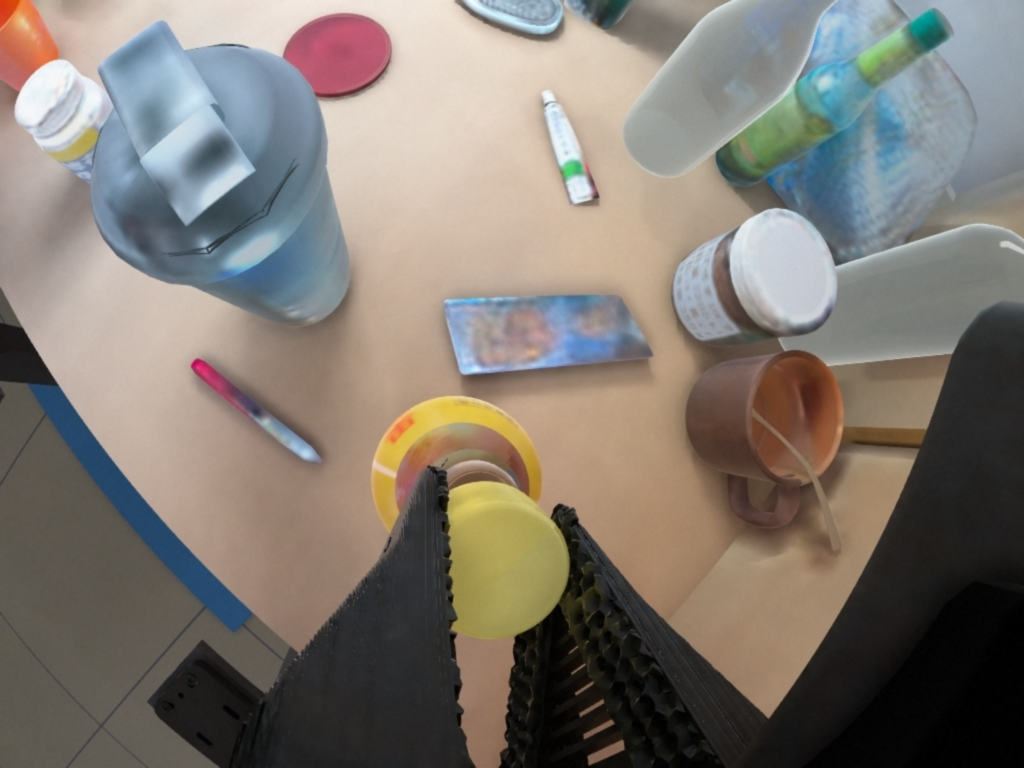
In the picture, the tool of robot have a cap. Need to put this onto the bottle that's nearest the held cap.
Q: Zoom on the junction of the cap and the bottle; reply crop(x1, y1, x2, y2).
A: crop(370, 440, 580, 650)
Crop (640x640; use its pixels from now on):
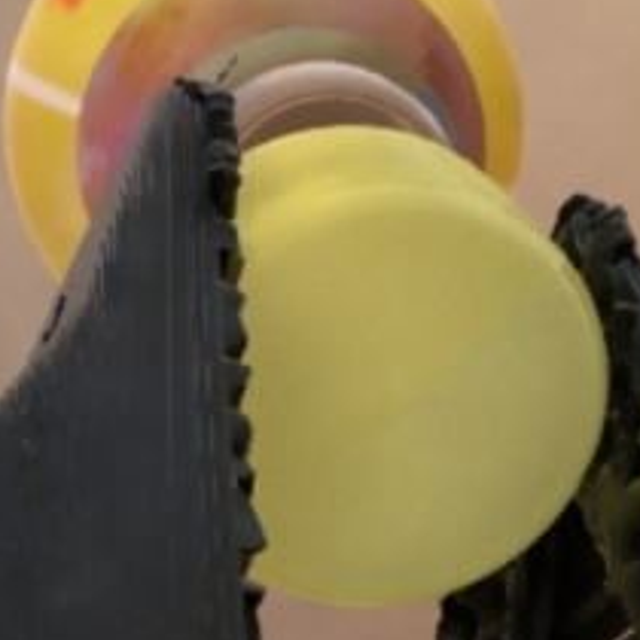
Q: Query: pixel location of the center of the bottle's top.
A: (331,213)
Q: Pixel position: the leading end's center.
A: (342,328)
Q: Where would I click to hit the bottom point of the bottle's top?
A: (332,341)
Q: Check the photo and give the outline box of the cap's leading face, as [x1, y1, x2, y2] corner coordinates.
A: [132, 124, 542, 516]
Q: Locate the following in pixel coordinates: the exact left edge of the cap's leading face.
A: (131,336)
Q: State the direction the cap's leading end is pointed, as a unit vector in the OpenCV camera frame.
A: [-0.24, -0.02, 0.97]
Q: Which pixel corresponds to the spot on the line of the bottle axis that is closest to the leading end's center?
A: (400,301)
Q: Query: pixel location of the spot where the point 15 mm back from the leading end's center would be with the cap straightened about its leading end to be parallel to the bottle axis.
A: (378,387)
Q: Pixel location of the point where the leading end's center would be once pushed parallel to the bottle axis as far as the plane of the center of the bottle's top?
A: (286,233)
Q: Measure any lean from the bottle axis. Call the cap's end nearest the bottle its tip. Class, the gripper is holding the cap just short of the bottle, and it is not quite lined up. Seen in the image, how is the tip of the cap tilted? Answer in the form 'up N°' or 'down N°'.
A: up 4°
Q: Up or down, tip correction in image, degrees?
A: Down 4°
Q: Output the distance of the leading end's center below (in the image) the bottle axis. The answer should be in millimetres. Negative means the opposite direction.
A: 1.8
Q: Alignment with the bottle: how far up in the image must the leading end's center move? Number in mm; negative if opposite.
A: 1.8
